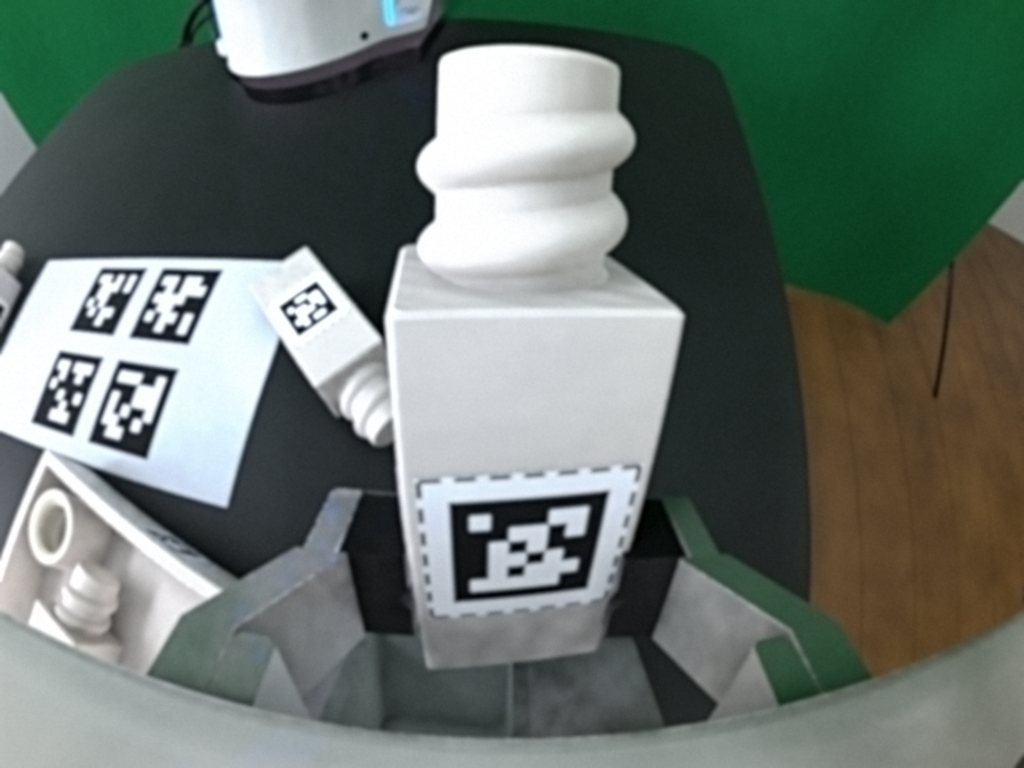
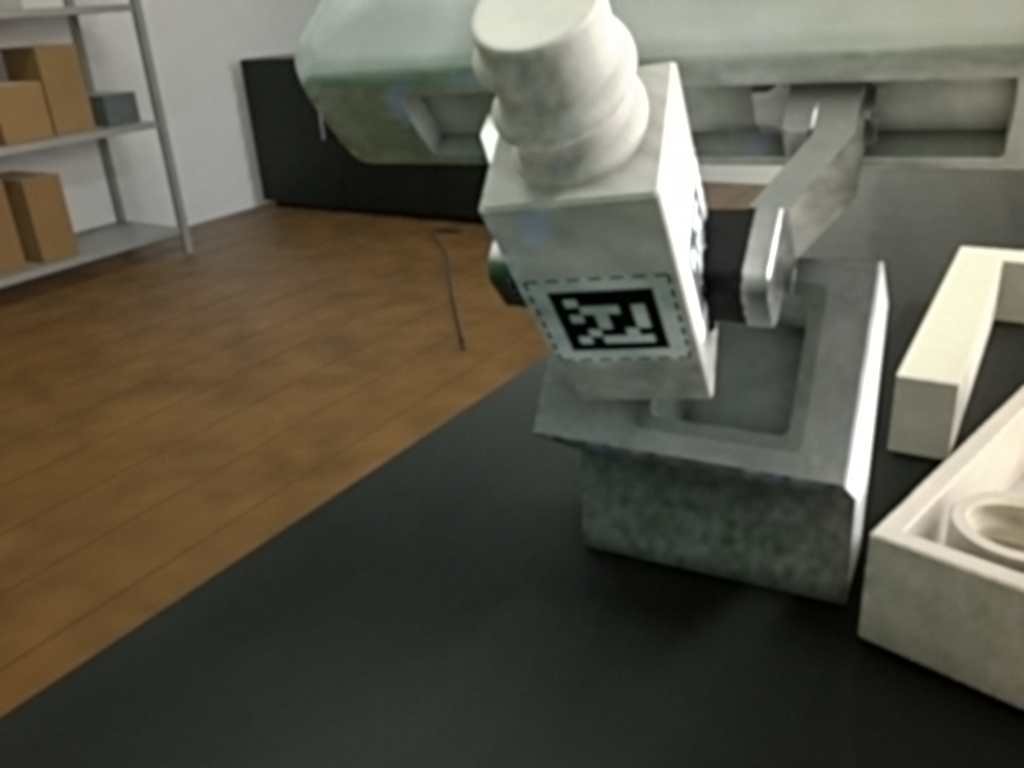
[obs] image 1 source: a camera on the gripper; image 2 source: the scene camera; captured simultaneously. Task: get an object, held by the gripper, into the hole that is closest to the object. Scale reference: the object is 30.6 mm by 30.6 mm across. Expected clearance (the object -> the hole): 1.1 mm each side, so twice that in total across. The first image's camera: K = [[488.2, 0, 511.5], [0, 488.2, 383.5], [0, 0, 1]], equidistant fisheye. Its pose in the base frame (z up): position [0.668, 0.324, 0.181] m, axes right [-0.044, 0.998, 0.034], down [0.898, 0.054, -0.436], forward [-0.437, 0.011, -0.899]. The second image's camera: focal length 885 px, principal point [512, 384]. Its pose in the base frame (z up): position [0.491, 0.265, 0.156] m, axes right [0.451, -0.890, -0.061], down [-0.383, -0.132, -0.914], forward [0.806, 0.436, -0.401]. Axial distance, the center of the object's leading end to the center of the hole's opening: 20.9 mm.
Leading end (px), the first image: [501, 598]
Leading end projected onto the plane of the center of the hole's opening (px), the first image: [497, 676]

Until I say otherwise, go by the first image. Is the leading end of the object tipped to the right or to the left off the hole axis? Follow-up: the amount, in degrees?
Right, 2°
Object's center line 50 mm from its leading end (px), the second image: [595, 186]

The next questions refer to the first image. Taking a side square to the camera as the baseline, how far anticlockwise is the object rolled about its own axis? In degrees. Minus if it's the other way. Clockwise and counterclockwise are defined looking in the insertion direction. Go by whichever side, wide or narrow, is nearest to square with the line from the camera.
+11

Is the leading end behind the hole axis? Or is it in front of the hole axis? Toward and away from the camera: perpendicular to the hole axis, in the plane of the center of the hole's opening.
Behind

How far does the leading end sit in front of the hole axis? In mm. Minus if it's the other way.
-2
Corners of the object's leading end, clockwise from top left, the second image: [590, 290], [720, 283], [712, 400], [573, 401]
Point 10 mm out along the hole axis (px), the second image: [719, 348]
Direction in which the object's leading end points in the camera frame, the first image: [-0.05, 0.88, 0.47]
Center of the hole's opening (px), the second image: [727, 357]

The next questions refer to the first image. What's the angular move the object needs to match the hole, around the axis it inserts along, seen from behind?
10 degrees clockwise
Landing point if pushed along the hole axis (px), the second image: [671, 361]

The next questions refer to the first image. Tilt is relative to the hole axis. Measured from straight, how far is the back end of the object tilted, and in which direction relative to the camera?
20°, toward the camera

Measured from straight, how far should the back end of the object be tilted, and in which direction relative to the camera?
20°, away from the camera
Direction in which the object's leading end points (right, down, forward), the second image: [0.31, 0.51, 0.80]
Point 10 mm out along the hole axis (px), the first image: [431, 644]
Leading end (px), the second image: [647, 342]

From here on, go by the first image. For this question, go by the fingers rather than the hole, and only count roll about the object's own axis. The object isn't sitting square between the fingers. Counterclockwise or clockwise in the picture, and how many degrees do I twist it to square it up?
Clockwise, 8°
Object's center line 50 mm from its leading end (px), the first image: [514, 361]
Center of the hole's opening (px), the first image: [433, 679]

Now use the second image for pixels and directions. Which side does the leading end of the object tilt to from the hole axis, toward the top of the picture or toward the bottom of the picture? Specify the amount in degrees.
Down, 20°

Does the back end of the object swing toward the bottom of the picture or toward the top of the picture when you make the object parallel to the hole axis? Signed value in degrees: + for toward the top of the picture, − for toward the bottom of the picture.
-20

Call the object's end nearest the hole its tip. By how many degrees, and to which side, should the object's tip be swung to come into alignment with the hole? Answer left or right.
5 degrees, right
